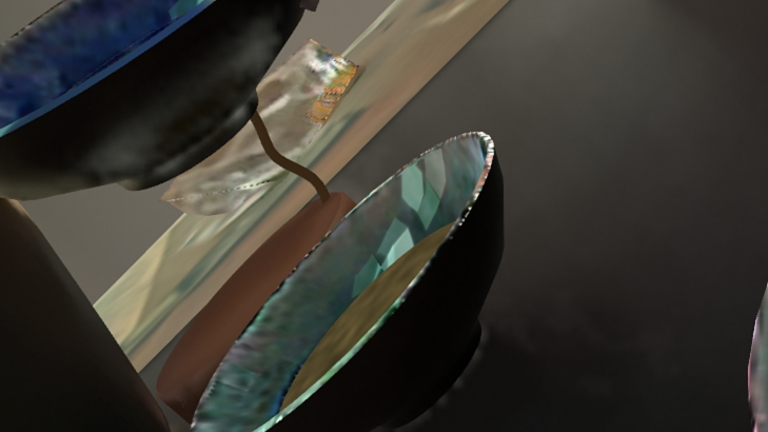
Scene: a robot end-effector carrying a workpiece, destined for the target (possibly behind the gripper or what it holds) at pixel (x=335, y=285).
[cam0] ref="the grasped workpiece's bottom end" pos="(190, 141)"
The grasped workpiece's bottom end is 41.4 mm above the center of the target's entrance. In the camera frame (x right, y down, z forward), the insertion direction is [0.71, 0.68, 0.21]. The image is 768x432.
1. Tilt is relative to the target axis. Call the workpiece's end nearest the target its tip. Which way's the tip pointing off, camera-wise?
Away from the camera.

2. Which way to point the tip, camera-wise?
Toward the camera.

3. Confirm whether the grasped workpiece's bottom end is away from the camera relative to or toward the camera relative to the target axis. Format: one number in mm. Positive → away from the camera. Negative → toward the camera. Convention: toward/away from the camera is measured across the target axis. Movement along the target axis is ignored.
-15.1

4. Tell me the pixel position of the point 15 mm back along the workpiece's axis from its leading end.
(142, 72)

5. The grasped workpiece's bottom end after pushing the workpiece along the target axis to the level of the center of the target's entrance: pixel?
(353, 293)

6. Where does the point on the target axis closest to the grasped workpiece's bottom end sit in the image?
(181, 142)

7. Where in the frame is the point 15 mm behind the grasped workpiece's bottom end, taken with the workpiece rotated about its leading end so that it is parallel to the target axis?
(127, 82)
